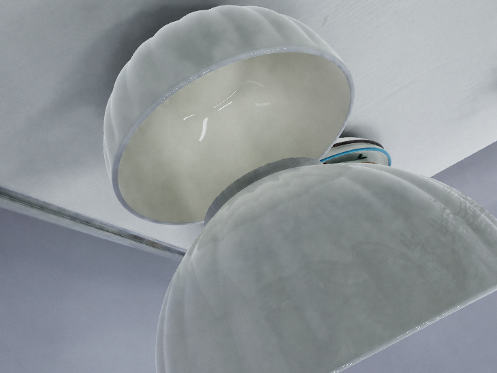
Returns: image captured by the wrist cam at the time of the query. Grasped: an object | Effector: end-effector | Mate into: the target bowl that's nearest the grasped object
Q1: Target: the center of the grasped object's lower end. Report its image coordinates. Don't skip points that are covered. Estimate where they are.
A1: (266, 201)
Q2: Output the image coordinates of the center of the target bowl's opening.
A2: (242, 156)
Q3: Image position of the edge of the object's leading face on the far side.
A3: (278, 224)
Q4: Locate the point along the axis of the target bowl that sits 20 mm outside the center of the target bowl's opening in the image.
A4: (260, 190)
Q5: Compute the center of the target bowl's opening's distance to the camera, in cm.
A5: 17.1 cm
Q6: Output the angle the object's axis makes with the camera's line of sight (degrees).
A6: 64
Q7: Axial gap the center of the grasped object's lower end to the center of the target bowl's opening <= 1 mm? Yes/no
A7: no
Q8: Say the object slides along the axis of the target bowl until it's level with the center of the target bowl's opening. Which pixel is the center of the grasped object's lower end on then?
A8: (237, 144)
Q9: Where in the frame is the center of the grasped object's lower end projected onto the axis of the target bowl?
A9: (271, 210)
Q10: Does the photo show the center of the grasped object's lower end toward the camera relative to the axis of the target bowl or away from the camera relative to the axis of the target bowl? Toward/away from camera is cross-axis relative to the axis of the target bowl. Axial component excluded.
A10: toward
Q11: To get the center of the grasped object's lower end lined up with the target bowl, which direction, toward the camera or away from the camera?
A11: away
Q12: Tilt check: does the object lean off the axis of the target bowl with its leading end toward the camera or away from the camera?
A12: away
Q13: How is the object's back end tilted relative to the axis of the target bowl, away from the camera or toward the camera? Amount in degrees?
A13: 4 deg toward
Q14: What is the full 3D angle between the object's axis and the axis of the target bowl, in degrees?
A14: 4
